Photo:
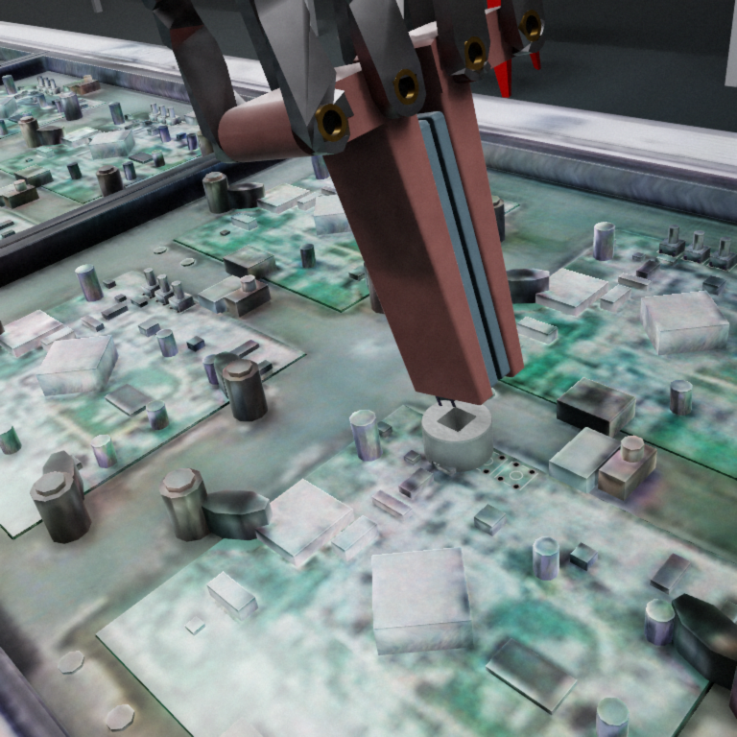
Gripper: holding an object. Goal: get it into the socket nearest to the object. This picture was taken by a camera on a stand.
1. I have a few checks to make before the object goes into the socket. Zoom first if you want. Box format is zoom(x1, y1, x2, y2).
zoom(410, 370, 510, 470)
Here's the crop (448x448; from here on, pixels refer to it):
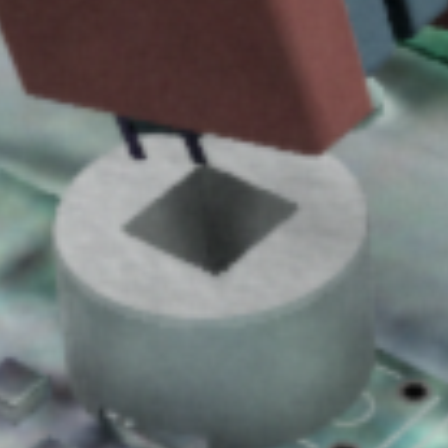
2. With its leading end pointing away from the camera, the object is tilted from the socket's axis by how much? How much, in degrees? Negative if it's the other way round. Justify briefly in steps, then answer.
If it were straight, the object would be seen about 53° from end-on
It's seen about 66° from end-on
Its top leans 66 - 53 = 13° away from the camera, so its leading end points towards the camera
Final answer: -13
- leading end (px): [206, 130]
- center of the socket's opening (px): [210, 218]
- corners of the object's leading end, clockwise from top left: [132, 160], [207, 97], [279, 100], [204, 165]
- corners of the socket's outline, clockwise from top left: [117, 230], [203, 161], [303, 206], [217, 276]
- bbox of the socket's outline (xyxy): [117, 161, 303, 276]
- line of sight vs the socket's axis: 52 degrees
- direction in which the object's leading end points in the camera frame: [0.38, 0.87, 0.33]
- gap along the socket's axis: 5.9 mm
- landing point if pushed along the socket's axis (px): [212, 218]
